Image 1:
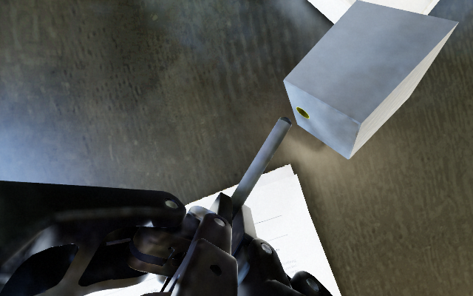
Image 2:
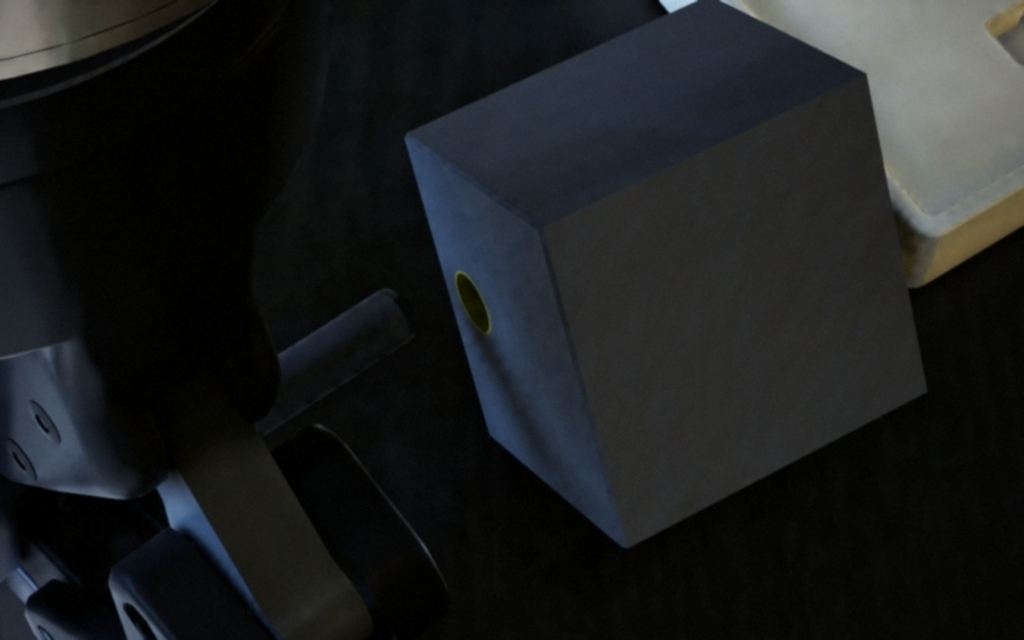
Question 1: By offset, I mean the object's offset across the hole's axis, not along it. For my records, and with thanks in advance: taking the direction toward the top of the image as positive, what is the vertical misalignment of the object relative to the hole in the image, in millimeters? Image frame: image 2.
+4 mm
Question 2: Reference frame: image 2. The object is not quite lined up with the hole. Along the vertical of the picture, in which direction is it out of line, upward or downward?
Upward
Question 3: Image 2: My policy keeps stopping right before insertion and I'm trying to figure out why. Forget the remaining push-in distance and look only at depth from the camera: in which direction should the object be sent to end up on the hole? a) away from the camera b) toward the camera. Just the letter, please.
b
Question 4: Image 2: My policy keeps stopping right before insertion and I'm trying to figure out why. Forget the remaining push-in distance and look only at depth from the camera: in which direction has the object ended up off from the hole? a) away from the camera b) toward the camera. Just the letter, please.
a
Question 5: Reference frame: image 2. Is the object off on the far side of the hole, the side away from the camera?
Yes
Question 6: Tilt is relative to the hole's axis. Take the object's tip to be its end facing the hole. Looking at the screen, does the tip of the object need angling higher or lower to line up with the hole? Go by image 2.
Lower
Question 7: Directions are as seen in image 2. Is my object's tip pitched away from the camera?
Yes.
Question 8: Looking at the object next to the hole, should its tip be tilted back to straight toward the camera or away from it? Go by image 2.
Its tip should be tilted back toward the camera.
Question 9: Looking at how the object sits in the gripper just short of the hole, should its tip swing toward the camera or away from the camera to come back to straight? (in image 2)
Its tip should swing 10° toward the camera.
